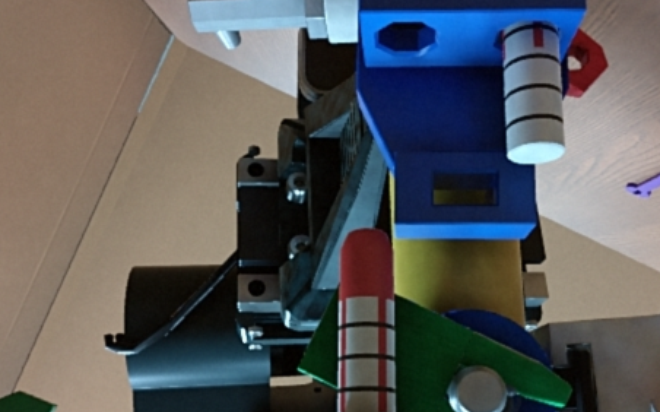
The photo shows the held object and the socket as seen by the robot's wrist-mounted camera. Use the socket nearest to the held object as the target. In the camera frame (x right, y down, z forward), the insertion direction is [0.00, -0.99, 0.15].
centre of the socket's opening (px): (407, 39)
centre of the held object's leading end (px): (366, 234)
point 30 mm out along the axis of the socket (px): (408, 214)
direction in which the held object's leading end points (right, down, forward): [0.00, -0.97, 0.25]
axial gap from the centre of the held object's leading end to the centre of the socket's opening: 31.6 mm
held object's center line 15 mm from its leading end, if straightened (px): (367, 322)
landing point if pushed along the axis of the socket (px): (366, 58)
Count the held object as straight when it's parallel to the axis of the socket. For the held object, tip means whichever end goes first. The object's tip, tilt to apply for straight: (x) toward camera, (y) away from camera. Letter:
x
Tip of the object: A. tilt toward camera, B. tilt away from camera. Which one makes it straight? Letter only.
A
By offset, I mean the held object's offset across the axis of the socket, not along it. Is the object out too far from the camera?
Yes
